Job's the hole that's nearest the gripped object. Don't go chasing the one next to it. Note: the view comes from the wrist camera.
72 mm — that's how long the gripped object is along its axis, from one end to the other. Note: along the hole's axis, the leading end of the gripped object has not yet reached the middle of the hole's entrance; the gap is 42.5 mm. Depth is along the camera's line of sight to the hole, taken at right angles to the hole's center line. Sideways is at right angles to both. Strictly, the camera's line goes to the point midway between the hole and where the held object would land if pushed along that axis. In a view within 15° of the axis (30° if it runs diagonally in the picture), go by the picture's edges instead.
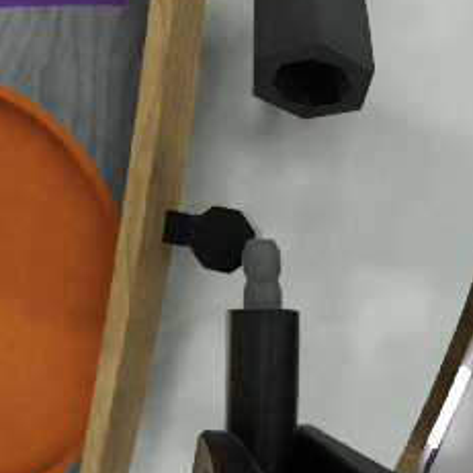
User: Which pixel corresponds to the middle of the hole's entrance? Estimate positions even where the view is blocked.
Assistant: (311, 84)
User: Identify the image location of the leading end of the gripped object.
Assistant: (261, 240)
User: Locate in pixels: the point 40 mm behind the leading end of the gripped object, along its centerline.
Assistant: (260, 439)
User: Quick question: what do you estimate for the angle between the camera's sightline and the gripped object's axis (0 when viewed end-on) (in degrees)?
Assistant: 81°
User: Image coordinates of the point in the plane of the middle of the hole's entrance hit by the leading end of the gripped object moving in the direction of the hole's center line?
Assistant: (267, 72)
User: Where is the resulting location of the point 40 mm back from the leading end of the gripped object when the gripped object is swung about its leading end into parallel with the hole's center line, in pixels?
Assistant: (237, 440)
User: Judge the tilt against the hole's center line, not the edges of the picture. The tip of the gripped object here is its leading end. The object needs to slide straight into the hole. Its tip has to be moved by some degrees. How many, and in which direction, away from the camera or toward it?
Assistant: 13 degrees, away from the camera.
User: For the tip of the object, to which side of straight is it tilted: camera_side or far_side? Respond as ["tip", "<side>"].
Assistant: ["tip", "camera_side"]
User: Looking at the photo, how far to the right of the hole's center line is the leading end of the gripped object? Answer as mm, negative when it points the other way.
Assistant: -10.4
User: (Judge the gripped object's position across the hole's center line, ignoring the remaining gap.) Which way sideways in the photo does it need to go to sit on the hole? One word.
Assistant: right
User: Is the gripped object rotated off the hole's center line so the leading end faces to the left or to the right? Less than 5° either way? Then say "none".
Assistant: left
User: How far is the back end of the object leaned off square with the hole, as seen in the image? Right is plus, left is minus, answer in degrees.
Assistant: 6°
